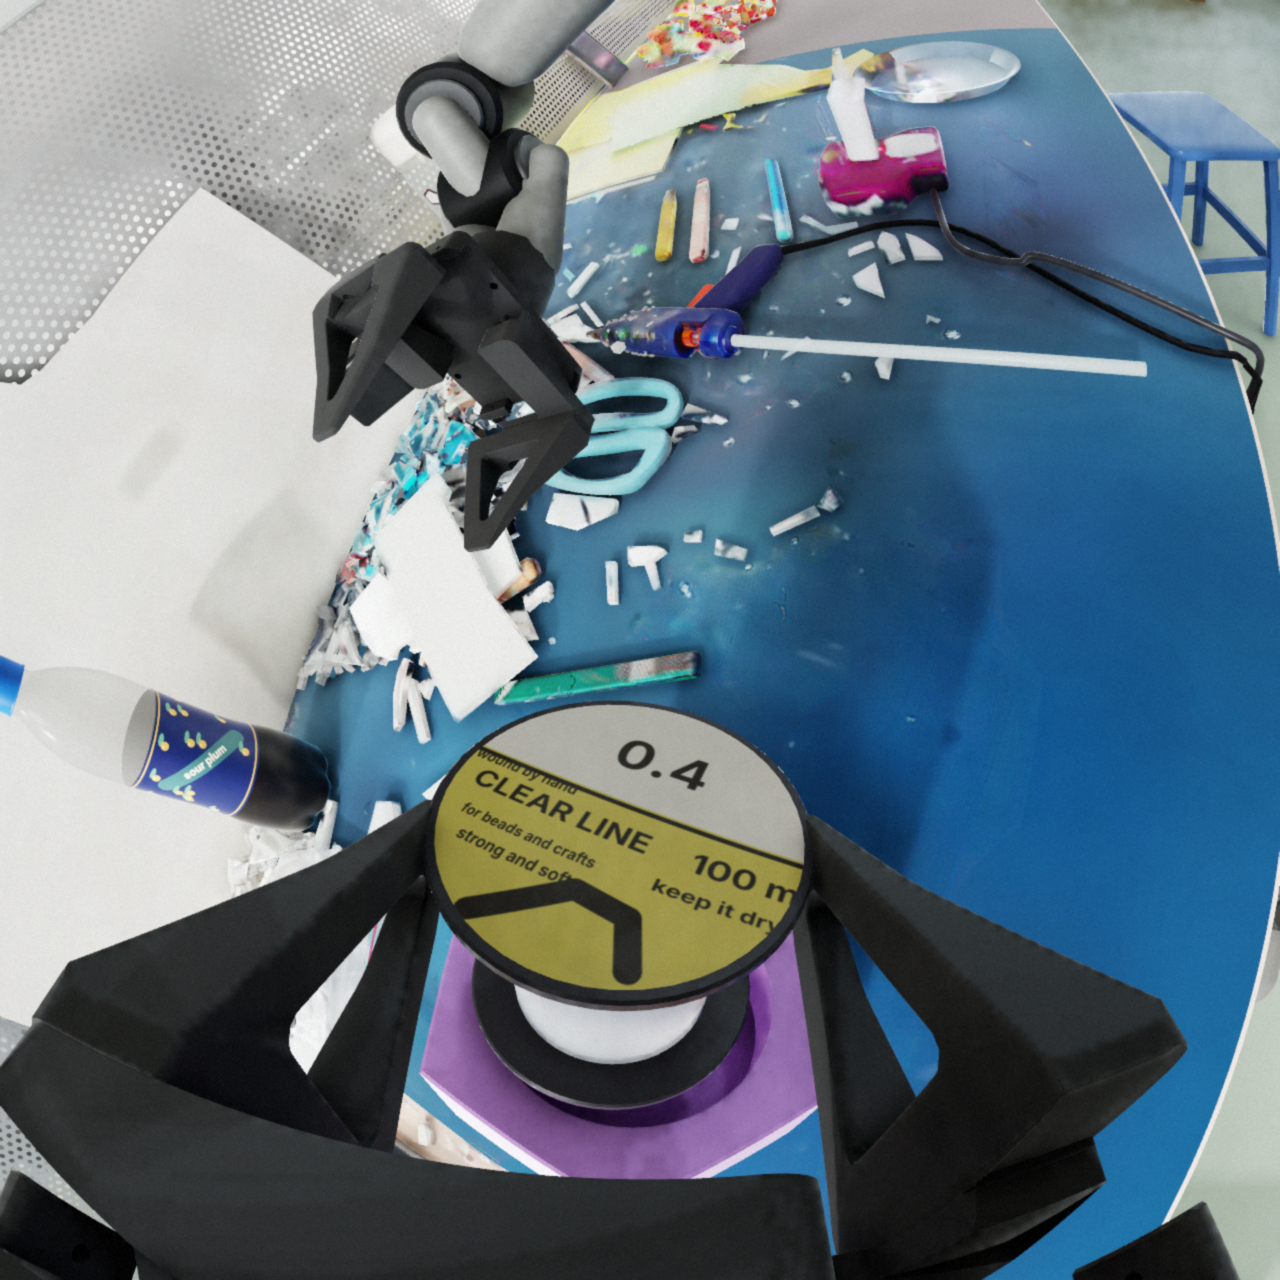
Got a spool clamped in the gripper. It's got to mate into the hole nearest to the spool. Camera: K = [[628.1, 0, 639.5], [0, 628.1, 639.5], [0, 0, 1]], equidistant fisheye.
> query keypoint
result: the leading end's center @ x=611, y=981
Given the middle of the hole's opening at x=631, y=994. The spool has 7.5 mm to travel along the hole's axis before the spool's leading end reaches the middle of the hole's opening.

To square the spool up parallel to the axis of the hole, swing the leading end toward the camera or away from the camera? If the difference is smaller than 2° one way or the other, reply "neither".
neither
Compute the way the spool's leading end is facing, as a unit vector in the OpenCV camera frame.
[-0.06, 0.84, 0.54]
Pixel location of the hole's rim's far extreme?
x=635, y=881
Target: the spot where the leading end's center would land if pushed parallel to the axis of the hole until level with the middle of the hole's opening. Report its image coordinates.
x=610, y=993
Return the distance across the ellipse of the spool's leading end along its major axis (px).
274 px
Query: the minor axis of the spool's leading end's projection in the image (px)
235 px
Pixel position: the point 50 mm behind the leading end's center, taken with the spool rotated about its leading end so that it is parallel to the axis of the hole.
x=613, y=869
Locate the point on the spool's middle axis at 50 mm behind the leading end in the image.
x=618, y=867
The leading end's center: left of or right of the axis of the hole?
left
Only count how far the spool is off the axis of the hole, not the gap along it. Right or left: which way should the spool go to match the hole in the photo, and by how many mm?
Right, 5 mm
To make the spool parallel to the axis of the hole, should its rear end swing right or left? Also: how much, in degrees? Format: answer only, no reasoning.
left, 1°
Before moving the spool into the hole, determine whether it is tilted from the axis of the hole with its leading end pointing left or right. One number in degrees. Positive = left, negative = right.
1
